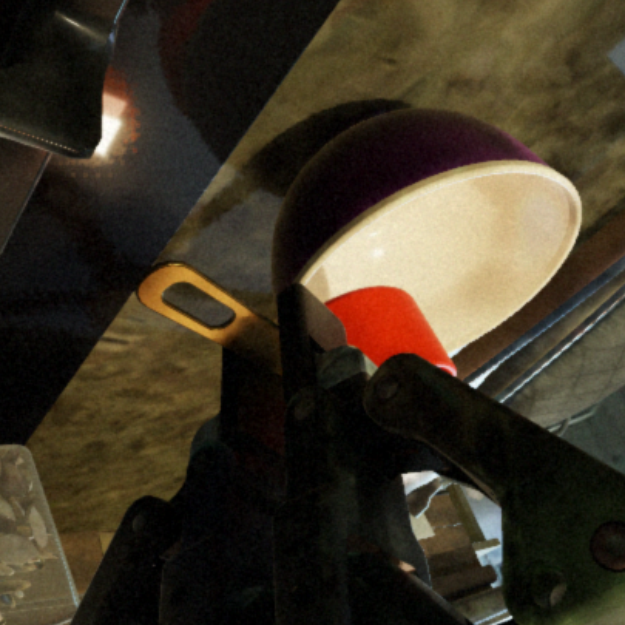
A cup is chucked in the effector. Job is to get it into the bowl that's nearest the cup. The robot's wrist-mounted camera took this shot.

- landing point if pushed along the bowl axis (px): x=338, y=321
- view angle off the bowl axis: 62 degrees
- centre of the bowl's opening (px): x=432, y=293
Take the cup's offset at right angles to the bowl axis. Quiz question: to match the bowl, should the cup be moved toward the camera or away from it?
Away from it
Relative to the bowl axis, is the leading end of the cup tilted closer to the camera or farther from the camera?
closer
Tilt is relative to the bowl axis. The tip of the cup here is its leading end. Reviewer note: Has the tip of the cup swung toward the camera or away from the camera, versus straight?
The tip has swung 3° toward the camera.
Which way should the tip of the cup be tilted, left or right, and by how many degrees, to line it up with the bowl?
Right, 2 degrees
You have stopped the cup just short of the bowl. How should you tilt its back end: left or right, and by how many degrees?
Left, 2°
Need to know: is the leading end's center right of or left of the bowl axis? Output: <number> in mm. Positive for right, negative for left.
-33.4
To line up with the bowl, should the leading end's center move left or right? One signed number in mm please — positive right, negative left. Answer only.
33.4
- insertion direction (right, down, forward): [-0.35, -0.82, 0.44]
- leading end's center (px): x=342, y=330
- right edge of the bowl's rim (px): x=576, y=221
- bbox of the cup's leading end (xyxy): [273, 282, 408, 371]
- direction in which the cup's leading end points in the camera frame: [-0.40, -0.82, 0.41]
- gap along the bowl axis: 3.7 mm
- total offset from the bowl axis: 35.7 mm
